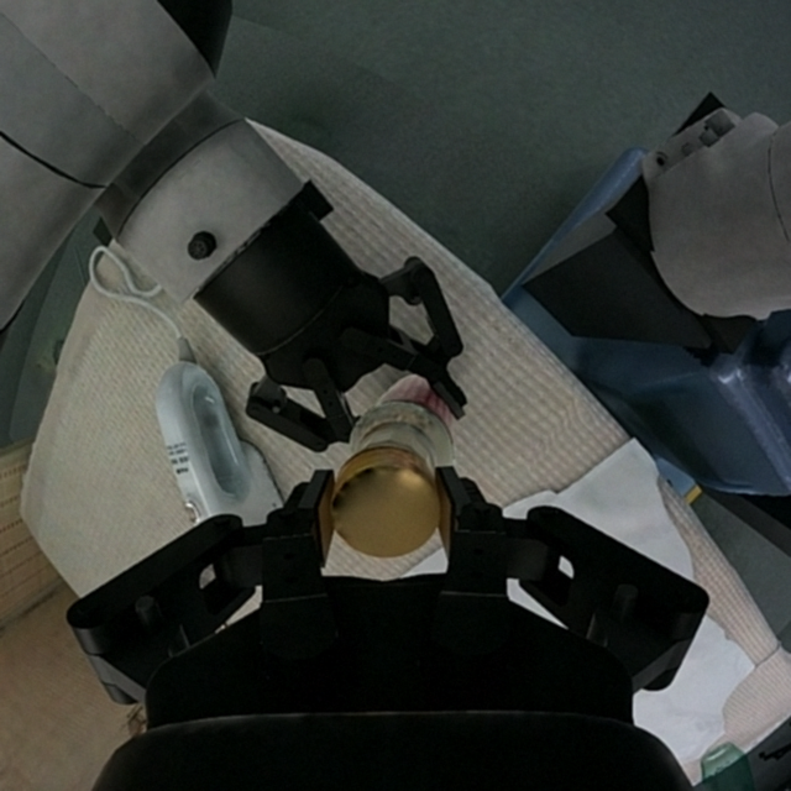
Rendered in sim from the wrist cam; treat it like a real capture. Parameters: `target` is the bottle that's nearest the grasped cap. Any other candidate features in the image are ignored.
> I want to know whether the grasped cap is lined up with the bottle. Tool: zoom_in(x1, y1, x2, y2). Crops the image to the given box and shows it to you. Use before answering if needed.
zoom_in(320, 430, 460, 570)
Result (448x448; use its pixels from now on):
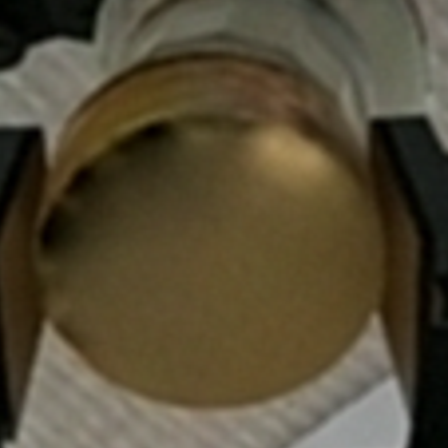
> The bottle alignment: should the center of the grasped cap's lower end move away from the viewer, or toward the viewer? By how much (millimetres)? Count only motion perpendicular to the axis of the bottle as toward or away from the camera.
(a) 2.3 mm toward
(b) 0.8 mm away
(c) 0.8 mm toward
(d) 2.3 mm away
a
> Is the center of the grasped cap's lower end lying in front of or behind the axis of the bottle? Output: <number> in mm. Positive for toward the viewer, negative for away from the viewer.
-2.3
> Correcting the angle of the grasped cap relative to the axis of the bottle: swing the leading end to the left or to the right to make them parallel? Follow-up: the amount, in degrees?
10° right
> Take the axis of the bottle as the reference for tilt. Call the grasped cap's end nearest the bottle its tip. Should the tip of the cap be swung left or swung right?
It should be swung right.
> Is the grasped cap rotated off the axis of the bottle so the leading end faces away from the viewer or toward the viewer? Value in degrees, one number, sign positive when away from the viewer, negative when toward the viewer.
-3
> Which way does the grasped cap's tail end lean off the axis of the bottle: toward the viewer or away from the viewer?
Away
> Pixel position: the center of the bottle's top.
(221, 158)
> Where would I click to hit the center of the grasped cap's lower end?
(209, 199)
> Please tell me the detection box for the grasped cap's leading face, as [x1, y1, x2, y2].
[46, 49, 371, 332]
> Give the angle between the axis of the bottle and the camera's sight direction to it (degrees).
23
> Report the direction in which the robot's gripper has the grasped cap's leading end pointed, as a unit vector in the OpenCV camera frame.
[-0.02, -0.26, 0.96]
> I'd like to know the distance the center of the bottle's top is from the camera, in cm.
16.9 cm
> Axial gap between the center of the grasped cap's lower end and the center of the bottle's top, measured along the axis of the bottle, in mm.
8.1 mm
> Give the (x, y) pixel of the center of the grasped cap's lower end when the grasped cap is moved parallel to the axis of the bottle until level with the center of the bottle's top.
(218, 175)
